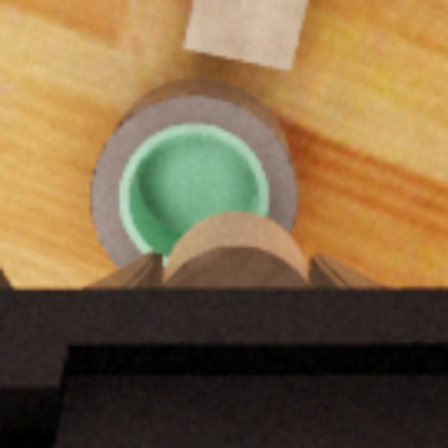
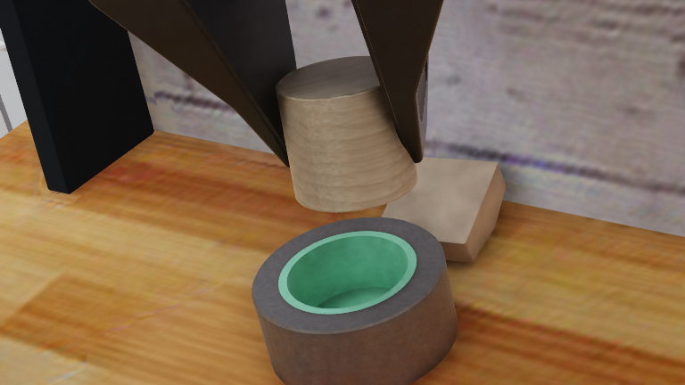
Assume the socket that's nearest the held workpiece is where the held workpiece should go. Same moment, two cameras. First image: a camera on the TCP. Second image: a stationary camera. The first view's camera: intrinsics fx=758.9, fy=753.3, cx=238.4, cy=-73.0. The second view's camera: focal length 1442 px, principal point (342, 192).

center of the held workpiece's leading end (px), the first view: (236, 287)
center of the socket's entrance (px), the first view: (193, 198)
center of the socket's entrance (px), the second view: (347, 270)
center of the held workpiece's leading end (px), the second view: (356, 187)
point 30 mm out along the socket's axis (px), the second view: (323, 175)
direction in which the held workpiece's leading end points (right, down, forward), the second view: [0.15, 0.91, 0.38]
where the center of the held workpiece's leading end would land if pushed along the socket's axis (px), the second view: (379, 287)
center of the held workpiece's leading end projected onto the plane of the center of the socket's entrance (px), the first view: (236, 229)
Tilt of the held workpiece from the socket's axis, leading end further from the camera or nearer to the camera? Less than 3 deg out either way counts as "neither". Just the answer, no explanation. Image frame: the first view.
further
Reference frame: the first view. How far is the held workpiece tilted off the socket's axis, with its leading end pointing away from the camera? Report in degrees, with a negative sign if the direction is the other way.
9
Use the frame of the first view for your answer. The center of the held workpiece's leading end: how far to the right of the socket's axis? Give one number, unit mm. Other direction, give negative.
11
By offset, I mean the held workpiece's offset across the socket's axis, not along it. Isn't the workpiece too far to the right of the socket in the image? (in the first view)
Yes
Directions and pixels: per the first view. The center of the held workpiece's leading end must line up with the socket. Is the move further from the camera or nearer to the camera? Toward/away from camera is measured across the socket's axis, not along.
nearer
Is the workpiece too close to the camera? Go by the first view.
No.
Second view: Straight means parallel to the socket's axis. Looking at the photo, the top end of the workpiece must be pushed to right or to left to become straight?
left
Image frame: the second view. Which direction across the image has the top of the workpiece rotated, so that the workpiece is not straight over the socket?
Right
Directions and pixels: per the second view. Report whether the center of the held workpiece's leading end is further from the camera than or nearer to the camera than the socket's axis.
nearer
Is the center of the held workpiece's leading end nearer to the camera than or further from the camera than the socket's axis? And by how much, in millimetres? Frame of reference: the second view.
11 mm nearer
